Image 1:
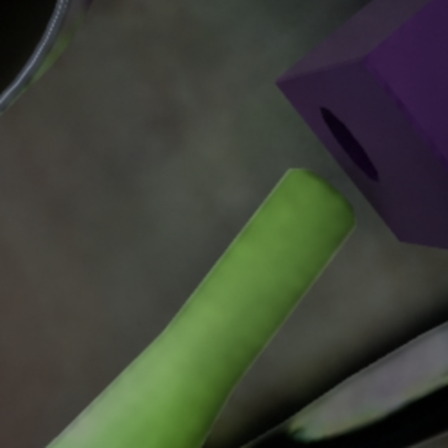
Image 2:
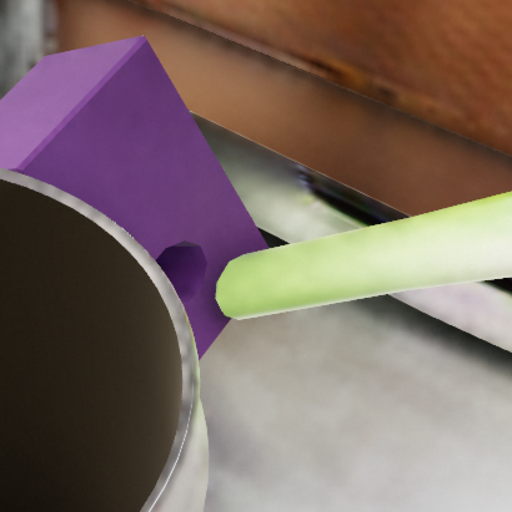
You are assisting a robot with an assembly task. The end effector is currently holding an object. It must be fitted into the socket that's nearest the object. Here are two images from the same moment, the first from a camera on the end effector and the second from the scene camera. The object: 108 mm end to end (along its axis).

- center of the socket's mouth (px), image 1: (349, 144)
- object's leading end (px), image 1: (332, 185)
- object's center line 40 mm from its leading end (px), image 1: (138, 439)
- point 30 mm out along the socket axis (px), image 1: (164, 301)
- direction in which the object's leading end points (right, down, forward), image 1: [0.60, -0.77, 0.21]
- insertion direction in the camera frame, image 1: [0.75, -0.63, 0.19]
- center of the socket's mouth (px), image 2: (176, 275)
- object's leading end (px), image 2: (229, 289)
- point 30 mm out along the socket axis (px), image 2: (351, 278)
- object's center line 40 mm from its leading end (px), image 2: (500, 235)
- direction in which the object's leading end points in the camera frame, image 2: [-0.73, 0.12, 0.68]
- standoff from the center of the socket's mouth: 4 mm
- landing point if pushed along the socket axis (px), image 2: (210, 288)
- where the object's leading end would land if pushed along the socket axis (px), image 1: (354, 167)
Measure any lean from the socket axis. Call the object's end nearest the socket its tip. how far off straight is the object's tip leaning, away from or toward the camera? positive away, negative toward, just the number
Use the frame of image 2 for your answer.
-6°
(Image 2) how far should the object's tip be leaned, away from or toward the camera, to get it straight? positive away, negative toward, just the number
+6°
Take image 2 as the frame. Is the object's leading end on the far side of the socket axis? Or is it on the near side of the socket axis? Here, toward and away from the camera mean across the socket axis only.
far side
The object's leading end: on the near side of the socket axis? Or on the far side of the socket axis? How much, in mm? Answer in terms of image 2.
far side, 7 mm
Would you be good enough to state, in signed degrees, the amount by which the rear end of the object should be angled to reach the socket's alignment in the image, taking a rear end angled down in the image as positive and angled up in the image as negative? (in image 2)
+10°
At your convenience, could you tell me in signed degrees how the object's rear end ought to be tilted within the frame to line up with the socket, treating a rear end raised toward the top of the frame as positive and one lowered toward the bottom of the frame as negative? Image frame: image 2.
-10°
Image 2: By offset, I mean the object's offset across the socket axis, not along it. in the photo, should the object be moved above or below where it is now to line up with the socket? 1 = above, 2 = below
1
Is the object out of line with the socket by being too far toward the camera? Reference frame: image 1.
No
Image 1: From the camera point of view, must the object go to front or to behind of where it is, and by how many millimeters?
To front, 6 mm
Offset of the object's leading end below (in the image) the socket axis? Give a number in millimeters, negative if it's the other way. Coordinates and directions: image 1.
3
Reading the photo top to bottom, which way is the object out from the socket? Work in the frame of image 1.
Toward the bottom
